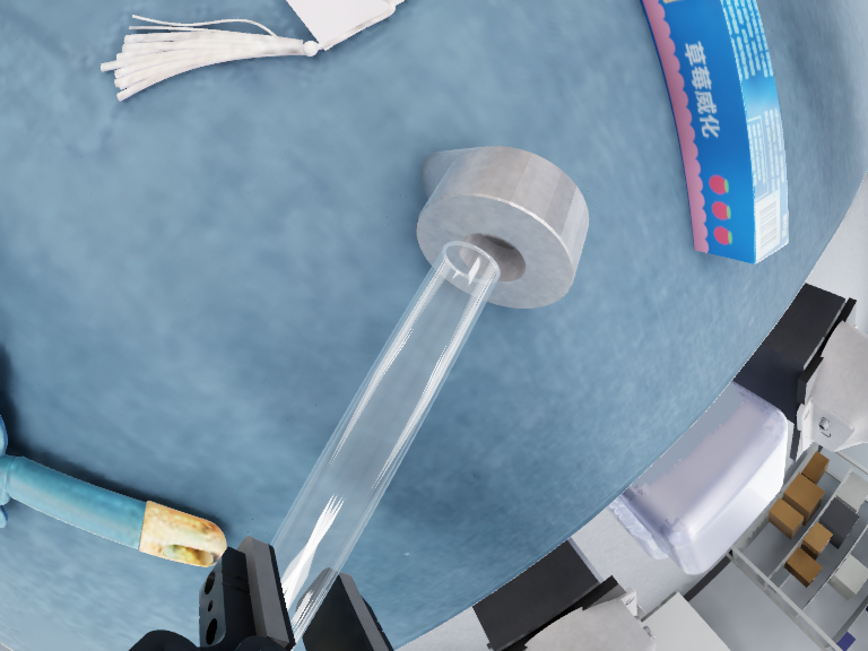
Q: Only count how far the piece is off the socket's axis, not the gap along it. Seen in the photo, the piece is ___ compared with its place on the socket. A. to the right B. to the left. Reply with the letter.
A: B

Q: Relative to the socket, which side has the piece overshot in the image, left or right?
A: Left

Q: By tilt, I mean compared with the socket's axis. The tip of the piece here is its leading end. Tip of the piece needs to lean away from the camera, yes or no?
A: Yes

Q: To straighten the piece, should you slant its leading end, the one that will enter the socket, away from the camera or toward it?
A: away

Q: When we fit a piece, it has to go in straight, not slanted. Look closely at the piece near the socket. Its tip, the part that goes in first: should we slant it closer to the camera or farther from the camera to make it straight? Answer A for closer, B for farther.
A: B

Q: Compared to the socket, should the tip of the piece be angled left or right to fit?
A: Left.
